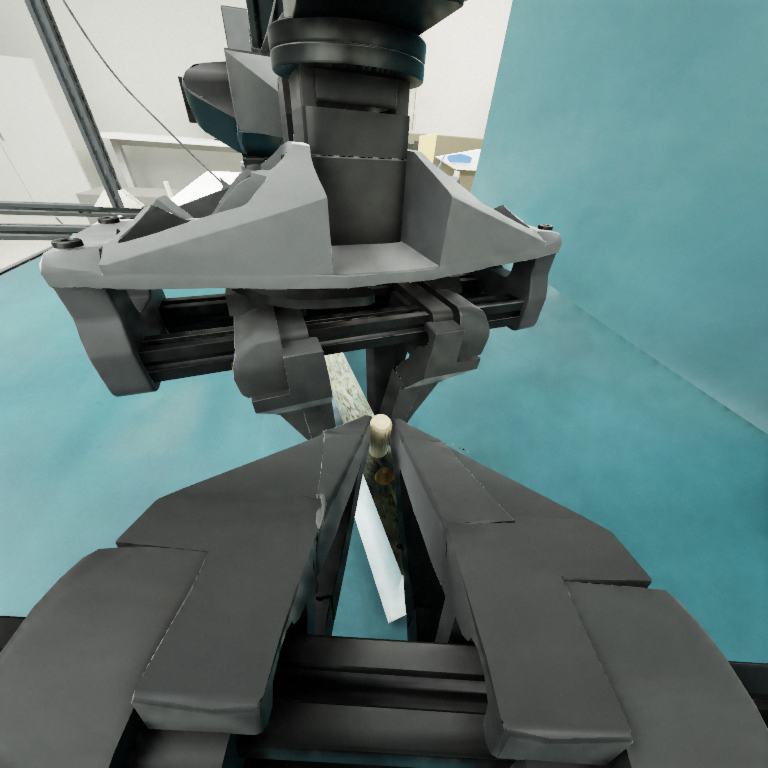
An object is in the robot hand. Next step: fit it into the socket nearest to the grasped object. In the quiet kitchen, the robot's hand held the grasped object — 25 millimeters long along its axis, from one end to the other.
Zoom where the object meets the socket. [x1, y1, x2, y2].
[300, 360, 450, 510]
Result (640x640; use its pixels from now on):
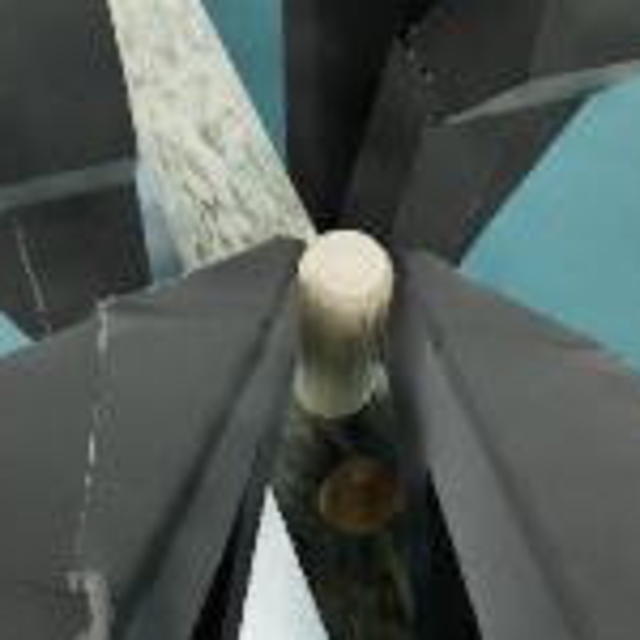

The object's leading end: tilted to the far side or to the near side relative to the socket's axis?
far side

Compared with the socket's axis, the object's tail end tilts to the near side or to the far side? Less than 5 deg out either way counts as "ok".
near side

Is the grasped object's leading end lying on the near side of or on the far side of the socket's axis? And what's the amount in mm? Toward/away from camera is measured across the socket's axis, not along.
9.5 mm to the far side

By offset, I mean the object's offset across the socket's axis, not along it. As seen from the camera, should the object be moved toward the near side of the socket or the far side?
near

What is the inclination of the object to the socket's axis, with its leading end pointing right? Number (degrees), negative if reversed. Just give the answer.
-1

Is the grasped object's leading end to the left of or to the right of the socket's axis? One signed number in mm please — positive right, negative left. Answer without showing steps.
-3.8

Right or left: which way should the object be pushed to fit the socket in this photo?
It should be pushed to the right.
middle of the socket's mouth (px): (360, 494)
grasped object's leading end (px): (331, 387)
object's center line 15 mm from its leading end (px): (340, 315)
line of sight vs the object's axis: 25 deg
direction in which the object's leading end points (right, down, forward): [-0.07, 0.60, 0.80]
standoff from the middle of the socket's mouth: 3.2 mm
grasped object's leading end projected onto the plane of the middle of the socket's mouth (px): (330, 408)
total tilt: 14 deg
